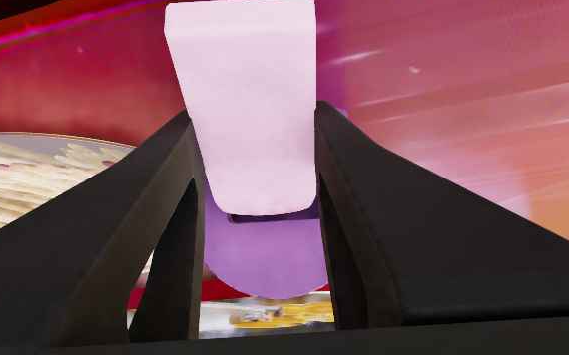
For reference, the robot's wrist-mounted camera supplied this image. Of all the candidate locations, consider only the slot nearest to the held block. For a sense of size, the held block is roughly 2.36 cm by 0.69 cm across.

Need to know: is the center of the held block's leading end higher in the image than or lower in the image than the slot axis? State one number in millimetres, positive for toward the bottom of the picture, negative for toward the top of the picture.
-0.2

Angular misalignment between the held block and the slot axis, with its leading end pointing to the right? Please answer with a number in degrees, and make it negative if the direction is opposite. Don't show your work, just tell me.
+3

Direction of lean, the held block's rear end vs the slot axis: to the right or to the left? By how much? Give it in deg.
3 degrees left

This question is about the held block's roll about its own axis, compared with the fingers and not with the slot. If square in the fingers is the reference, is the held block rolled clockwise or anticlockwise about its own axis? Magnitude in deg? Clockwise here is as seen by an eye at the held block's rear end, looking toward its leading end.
1 degree clockwise

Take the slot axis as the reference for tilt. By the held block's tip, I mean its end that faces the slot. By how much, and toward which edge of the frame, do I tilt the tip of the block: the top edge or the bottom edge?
26° toward the top edge

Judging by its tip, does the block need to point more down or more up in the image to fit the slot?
up

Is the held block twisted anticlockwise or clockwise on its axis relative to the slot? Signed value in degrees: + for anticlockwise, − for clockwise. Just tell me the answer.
-1

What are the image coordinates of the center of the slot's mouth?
(276, 205)

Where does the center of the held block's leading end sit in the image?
(266, 204)

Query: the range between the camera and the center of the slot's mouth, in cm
16.1 cm

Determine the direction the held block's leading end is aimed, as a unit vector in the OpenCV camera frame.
[0.06, 0.51, 0.86]

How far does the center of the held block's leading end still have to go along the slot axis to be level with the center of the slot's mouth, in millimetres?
Unclear from nearly end-on: about 0 to 11 mm. A side view would help.

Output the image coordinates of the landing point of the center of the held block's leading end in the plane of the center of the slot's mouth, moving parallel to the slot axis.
(267, 204)
